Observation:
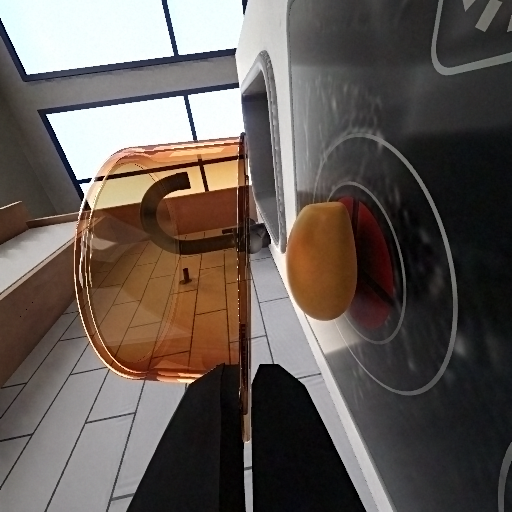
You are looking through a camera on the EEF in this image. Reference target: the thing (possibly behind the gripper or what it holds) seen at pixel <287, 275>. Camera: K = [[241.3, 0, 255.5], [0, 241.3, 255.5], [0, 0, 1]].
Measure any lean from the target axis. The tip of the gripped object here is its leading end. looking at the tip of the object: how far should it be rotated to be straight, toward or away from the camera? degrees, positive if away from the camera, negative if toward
+2°
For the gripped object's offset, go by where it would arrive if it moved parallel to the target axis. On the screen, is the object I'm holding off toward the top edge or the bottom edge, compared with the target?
top
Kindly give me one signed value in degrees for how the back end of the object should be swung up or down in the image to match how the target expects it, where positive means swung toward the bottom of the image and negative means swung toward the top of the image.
+9°
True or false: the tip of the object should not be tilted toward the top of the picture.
False
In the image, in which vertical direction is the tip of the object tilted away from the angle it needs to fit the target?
Down
